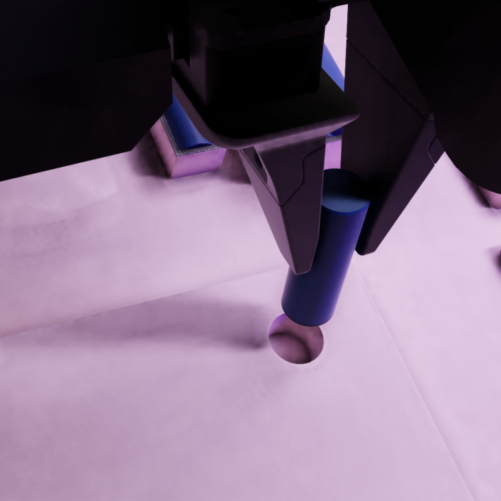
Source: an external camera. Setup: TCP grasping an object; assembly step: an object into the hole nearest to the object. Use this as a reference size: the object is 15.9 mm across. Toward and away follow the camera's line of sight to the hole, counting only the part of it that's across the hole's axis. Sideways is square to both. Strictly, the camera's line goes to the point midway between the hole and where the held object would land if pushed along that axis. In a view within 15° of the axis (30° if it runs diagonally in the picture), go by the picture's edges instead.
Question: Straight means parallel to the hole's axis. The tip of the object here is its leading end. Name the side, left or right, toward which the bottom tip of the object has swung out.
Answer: right

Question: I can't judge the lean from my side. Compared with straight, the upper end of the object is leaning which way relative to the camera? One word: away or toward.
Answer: away

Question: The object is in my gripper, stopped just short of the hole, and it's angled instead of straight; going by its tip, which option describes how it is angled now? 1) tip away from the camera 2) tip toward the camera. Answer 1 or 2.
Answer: 2

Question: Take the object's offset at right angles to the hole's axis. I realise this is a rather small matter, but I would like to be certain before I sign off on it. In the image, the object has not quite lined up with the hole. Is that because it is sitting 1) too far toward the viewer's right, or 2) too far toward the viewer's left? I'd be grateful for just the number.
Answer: 2

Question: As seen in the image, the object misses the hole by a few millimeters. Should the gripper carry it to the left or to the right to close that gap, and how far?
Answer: To the right, 1.9 mm

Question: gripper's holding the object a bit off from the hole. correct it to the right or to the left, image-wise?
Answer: to the right

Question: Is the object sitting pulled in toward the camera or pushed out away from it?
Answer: Pushed out away from the camera, 3.0 mm.

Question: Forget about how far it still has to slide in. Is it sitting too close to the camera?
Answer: No

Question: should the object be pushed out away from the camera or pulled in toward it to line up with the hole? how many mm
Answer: pulled in toward the camera, 3.0 mm
